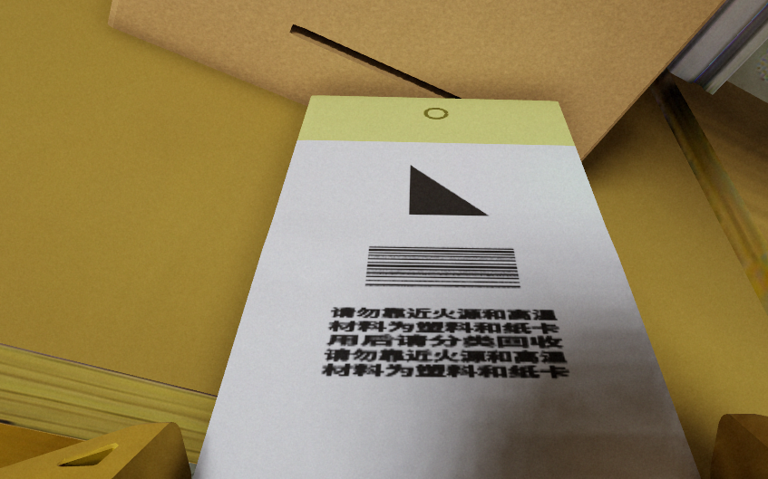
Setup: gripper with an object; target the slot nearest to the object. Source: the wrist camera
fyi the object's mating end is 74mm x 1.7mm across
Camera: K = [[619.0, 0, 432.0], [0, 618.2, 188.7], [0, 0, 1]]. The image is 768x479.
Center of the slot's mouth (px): (409, 80)
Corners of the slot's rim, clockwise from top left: (293, 23), (517, 123), (511, 130), (289, 33)
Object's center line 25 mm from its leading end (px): (437, 144)
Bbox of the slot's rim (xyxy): [289, 23, 517, 130]
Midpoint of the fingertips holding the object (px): (449, 439)
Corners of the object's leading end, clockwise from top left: (319, 94), (549, 100), (549, 103), (320, 98)
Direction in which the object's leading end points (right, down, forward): [-0.01, -0.60, 0.80]
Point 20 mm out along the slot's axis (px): (409, 119)
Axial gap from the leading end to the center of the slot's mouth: 6.4 mm
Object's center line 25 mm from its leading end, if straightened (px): (437, 151)
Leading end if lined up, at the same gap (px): (409, 92)
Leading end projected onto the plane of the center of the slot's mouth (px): (434, 87)
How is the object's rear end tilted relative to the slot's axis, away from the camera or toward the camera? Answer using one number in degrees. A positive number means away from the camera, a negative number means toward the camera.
-5.5
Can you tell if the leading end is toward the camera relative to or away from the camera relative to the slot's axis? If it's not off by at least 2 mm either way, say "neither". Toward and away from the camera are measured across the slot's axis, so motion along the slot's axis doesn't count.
Away
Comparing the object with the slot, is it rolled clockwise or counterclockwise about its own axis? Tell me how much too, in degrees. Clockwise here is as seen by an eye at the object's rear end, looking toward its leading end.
26.1° counterclockwise
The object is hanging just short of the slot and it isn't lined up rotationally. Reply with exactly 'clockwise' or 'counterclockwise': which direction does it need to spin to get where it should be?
clockwise
